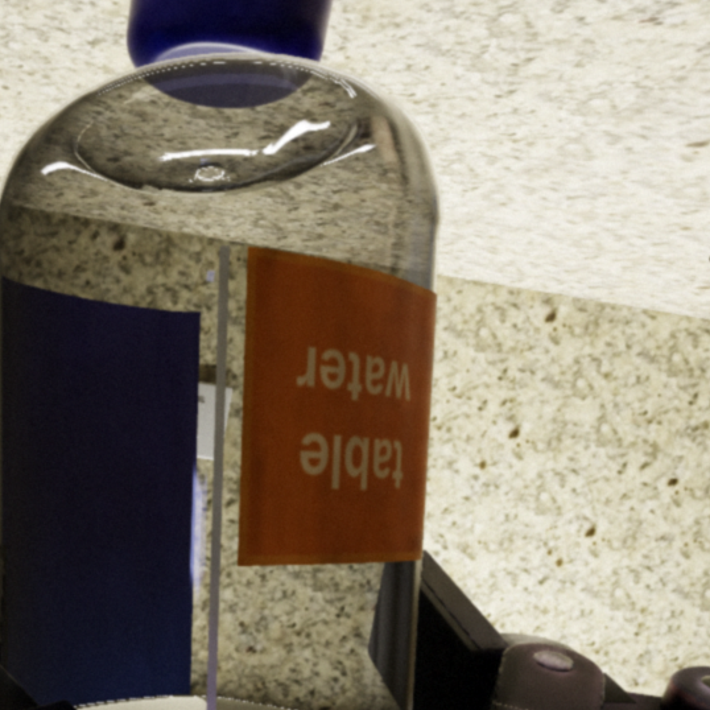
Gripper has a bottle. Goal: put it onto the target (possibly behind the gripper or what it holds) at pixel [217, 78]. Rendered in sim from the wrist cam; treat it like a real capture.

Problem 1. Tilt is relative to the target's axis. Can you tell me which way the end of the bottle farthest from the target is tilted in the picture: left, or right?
Right
